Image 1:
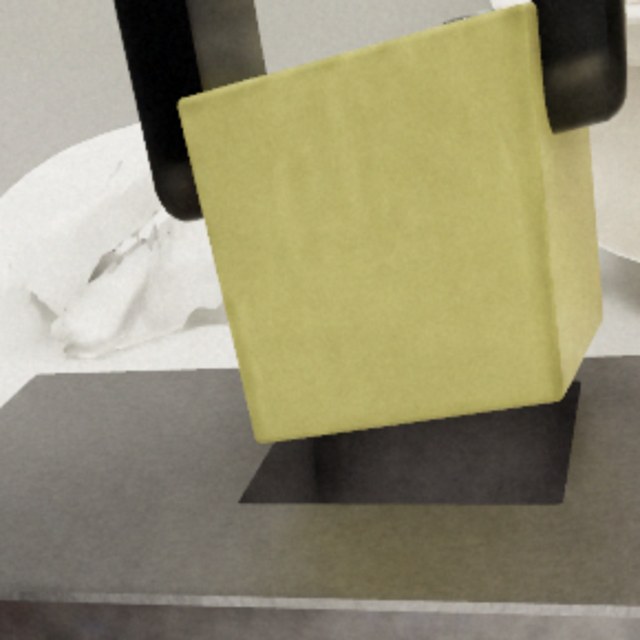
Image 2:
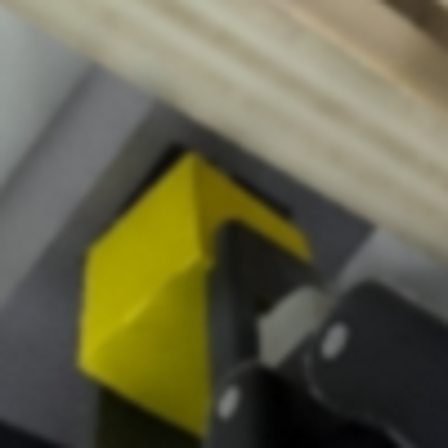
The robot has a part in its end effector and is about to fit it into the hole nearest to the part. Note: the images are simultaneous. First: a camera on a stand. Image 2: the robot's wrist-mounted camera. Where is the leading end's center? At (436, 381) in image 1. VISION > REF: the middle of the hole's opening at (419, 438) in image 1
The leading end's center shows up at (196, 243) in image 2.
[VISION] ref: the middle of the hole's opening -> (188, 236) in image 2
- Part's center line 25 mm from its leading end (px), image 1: (396, 105)
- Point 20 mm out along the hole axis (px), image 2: (212, 299)
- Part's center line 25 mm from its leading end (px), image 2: (204, 336)
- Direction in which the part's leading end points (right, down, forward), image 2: [-0.04, -0.38, 0.92]
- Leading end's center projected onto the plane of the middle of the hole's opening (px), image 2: (189, 227)
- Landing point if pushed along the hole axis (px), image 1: (438, 434)
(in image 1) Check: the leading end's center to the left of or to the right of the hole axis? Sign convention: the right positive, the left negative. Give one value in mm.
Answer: 2.0
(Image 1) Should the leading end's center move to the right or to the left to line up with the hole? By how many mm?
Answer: Left, 2.0 mm
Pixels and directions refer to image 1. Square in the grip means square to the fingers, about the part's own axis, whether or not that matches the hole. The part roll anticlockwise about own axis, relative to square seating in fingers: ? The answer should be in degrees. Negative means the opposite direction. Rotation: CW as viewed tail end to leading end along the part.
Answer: -5
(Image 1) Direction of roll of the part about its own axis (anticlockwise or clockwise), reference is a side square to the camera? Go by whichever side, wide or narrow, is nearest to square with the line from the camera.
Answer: Clockwise
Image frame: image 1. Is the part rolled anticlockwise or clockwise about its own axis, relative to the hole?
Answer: Clockwise
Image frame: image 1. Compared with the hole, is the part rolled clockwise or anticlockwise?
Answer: Clockwise
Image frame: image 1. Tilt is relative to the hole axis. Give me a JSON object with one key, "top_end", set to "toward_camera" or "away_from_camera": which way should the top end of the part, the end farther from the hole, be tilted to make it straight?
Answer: {"top_end": "toward_camera"}
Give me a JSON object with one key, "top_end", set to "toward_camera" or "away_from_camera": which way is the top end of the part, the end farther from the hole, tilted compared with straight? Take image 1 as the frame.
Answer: {"top_end": "away_from_camera"}
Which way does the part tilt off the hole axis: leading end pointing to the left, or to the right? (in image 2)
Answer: Right
